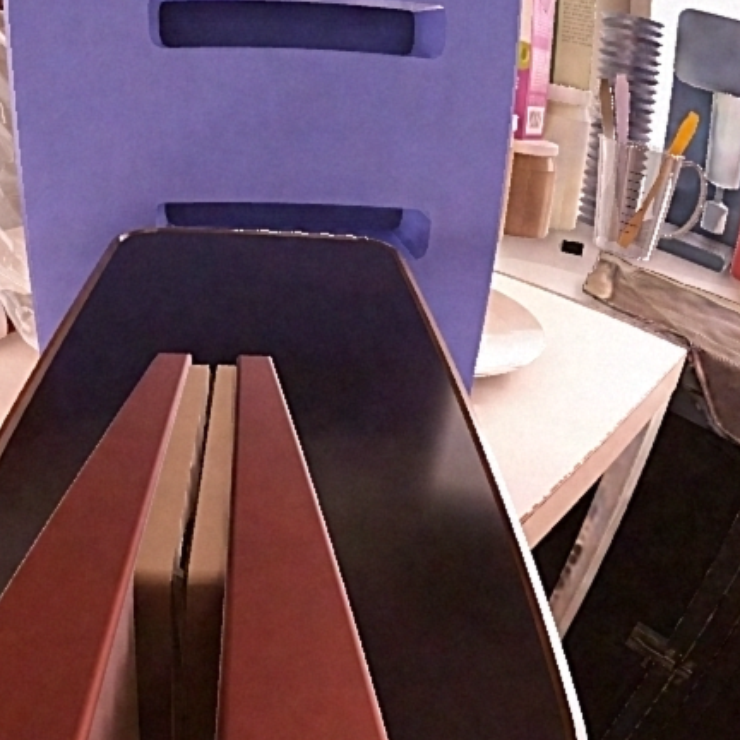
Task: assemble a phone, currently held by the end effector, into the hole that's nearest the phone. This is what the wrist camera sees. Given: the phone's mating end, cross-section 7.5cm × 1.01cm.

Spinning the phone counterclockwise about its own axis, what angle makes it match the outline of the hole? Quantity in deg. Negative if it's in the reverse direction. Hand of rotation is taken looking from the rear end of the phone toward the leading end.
1

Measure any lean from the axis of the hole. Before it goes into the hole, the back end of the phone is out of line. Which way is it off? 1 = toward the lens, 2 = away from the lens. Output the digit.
2

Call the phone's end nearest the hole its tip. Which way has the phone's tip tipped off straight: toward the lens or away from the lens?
Toward the lens, by 2°.

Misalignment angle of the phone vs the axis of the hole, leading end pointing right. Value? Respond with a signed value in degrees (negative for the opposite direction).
4

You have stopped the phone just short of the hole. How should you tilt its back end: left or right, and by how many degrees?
Right, 4°

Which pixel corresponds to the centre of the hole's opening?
(295, 229)

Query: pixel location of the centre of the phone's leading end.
(256, 245)

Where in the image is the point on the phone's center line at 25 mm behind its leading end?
(254, 279)

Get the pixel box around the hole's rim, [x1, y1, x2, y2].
[155, 203, 432, 260]

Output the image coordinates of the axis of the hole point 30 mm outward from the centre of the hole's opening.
(307, 260)

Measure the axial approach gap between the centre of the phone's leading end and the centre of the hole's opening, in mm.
15.9

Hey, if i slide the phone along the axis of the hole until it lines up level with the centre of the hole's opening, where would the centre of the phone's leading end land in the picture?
(253, 229)

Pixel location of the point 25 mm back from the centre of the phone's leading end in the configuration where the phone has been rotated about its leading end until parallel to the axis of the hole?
(261, 275)

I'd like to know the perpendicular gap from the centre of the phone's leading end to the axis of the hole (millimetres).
12.2
